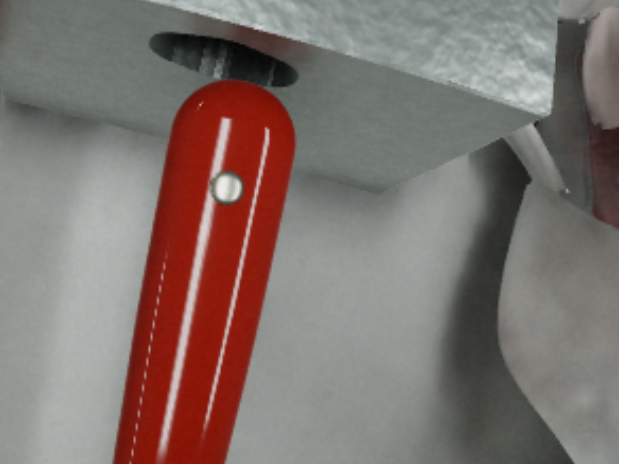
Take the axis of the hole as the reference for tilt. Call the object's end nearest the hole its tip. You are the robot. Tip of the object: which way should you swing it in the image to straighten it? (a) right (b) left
a
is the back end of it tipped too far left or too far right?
right
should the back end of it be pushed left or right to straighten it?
left
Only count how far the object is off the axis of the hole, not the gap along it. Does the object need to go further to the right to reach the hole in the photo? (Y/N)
N
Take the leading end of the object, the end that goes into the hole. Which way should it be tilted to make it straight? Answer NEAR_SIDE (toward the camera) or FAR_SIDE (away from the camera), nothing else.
FAR_SIDE
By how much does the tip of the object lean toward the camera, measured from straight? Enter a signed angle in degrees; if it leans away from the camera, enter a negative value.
5°
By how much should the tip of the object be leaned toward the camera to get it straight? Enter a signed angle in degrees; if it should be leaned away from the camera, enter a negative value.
-5°
